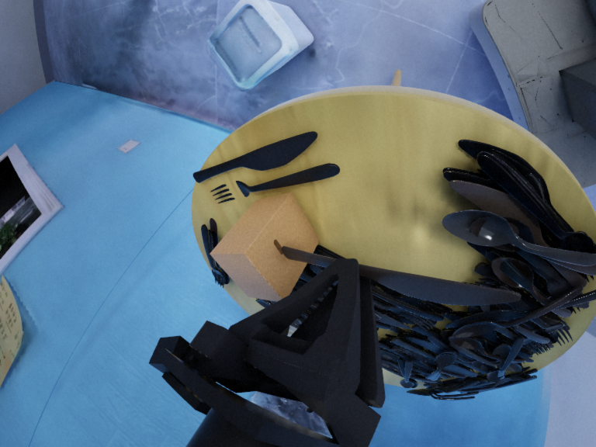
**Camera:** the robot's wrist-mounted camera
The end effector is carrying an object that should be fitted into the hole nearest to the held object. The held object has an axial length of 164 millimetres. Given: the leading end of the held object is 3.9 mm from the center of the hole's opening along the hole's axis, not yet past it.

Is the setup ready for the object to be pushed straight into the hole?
Not yet. Swing the object's back end 9° toward the top of the picture and 10° further from the camera, pivoting on its leading end. Move the object 4.3 mm toward the top of the picture and 2.6 mm nearer to the camera. Then guide it straight in.
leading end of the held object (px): [284, 252]
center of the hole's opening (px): [278, 247]
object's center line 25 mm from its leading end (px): [306, 257]
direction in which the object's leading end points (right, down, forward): [-0.65, -0.06, 0.76]
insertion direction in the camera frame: [-0.77, 0.09, 0.63]
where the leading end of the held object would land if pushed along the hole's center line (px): [281, 252]
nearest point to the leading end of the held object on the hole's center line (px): [282, 246]
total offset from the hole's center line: 5.0 mm
